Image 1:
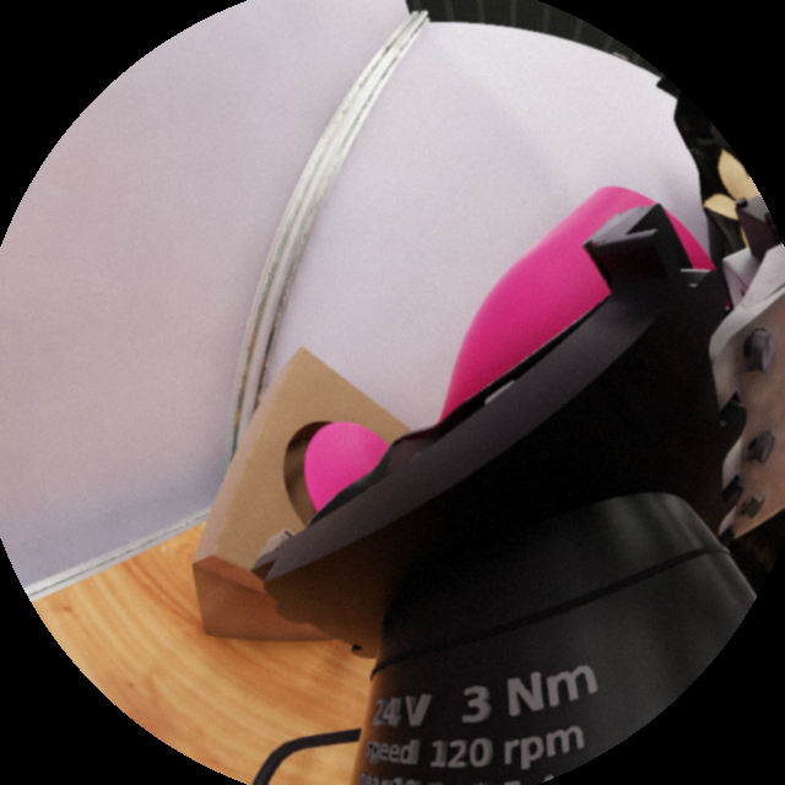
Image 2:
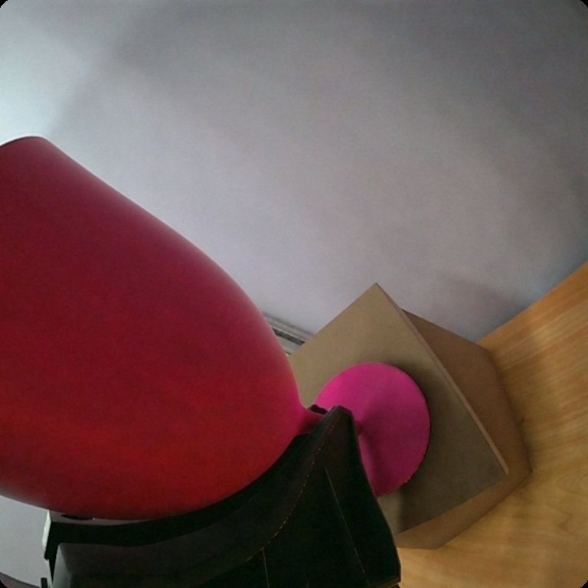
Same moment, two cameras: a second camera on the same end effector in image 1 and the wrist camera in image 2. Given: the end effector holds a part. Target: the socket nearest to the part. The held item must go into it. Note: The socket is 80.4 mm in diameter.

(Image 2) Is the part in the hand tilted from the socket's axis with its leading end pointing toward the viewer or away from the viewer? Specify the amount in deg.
1° toward
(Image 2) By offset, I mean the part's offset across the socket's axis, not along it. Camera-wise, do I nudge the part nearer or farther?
farther
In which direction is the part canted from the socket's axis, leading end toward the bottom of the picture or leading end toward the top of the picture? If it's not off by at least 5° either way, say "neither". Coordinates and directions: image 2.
neither
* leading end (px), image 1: (365, 484)
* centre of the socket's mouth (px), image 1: (347, 484)
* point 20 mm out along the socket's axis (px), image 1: (372, 470)
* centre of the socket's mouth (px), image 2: (363, 431)
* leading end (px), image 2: (362, 430)
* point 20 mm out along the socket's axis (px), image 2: (344, 428)
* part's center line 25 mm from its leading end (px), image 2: (335, 426)
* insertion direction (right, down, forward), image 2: [0.66, 0.45, 0.60]
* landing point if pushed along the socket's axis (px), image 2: (370, 431)
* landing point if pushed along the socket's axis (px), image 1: (353, 491)
